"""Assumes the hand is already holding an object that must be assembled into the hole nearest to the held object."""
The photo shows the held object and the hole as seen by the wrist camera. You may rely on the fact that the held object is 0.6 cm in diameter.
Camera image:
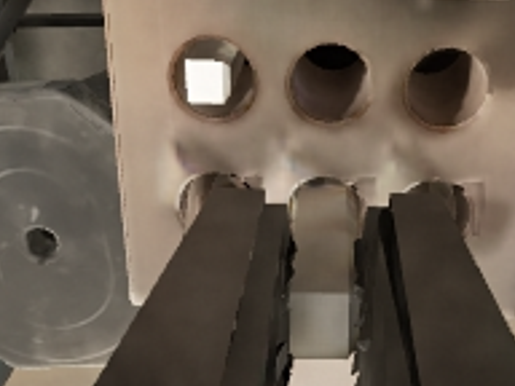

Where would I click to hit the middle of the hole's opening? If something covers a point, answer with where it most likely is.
[330, 85]
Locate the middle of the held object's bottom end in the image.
[327, 209]
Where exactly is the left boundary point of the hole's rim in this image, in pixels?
[288, 83]
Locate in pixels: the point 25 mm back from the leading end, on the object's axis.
[323, 317]
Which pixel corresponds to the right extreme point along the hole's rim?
[372, 87]
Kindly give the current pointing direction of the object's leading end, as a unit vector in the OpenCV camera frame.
[0.00, -0.40, 0.91]
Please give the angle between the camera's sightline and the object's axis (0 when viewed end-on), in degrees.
21°
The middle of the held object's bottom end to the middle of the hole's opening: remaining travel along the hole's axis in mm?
33.2 mm
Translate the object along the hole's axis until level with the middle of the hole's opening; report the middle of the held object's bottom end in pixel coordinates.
[331, 111]
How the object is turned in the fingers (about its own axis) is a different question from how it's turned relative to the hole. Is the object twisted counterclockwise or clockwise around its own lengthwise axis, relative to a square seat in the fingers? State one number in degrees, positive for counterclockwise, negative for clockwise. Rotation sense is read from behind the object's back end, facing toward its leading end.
1
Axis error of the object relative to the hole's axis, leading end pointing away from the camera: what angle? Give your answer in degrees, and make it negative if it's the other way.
5
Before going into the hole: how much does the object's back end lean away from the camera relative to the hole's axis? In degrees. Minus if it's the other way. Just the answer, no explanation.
-5
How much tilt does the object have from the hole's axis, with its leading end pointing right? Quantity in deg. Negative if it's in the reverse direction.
0
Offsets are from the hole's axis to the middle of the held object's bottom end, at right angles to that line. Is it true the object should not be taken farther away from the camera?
Yes
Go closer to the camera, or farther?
Closer.
